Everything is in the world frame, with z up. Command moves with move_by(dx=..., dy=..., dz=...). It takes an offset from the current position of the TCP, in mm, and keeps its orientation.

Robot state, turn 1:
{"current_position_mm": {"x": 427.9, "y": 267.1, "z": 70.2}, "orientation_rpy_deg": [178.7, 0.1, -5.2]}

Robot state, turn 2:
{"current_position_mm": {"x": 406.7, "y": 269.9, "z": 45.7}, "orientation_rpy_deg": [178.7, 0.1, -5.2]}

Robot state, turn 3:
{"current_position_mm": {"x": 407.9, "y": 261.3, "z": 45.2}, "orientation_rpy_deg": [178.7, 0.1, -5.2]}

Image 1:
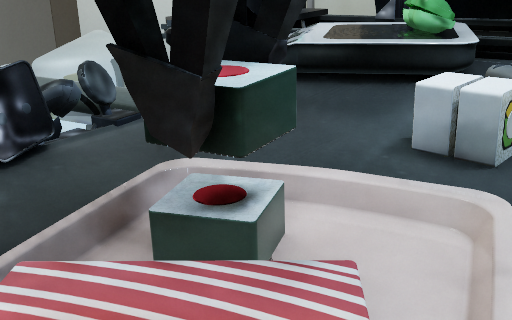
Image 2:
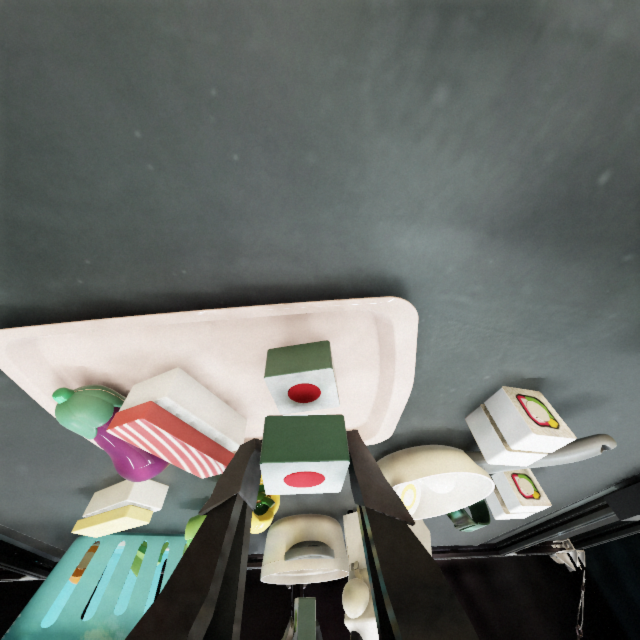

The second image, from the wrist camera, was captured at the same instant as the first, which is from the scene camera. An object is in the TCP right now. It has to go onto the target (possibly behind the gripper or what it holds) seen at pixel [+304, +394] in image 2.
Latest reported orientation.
[178.7, 0.1, -5.2]

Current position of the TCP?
{"x": 407.9, "y": 261.3, "z": 45.2}

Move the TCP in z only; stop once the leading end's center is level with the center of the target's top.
move_by(dx=0.0, dy=0.0, dz=-21.3)

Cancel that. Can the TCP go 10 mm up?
move_by(dx=0.0, dy=0.0, dz=10.0)
